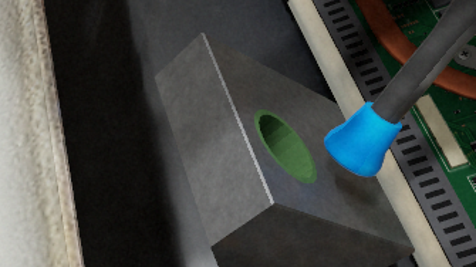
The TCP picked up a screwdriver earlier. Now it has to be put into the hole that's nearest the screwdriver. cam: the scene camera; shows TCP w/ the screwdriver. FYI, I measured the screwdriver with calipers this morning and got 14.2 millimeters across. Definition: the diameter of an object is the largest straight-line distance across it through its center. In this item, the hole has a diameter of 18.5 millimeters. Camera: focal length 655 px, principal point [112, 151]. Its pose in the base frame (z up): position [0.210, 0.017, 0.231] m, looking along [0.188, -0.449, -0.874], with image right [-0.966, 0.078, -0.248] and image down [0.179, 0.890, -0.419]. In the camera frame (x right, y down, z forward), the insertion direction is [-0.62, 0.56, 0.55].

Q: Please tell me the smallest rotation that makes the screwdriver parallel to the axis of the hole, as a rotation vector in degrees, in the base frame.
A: [-6, -9, -11]

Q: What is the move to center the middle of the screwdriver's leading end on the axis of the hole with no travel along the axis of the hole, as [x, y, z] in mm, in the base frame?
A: [6.6, -6.9, 6.9]

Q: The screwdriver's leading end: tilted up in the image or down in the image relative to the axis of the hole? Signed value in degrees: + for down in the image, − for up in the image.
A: 15

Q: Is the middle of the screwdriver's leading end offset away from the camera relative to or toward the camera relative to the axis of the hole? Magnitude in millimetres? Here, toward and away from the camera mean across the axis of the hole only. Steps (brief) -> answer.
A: Leading end at [347, 159], hole at [286, 145]
Gap along the axis ≈ 8.3 mm
Pushed straight in, it lands at [319, 177]
Its miss has a component of 6.8 px away from the camera
Scale that way ≈ 1.53 px/mm
Offset = 6.8 / 1.53 = 4.4 mm
So: away, 4.4 mm

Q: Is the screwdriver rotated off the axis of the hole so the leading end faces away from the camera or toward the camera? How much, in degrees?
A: away, 1 deg

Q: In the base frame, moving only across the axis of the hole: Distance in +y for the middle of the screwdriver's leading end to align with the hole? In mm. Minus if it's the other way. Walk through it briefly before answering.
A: Move down in the image ≈ -10.9 mm, along [-0.44, 0.84, -0.32]
Move away from the camera ≈ -4.4 mm, along [-0.41, -0.50, -0.76]
y: -10.9 × 0.84 + -4.4 × -0.5 = -7.0 mm
So: -7.0

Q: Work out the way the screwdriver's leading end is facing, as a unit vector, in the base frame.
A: [0.65, 0.41, -0.64]
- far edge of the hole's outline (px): [298, 138]
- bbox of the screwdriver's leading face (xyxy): [321, 139, 373, 179]
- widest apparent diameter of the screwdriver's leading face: 62 px
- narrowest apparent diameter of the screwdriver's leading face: 20 px
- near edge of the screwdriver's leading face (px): [339, 166]
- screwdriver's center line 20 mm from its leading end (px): [402, 92]
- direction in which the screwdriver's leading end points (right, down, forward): [-0.44, 0.75, 0.50]
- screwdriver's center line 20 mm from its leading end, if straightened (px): [421, 108]
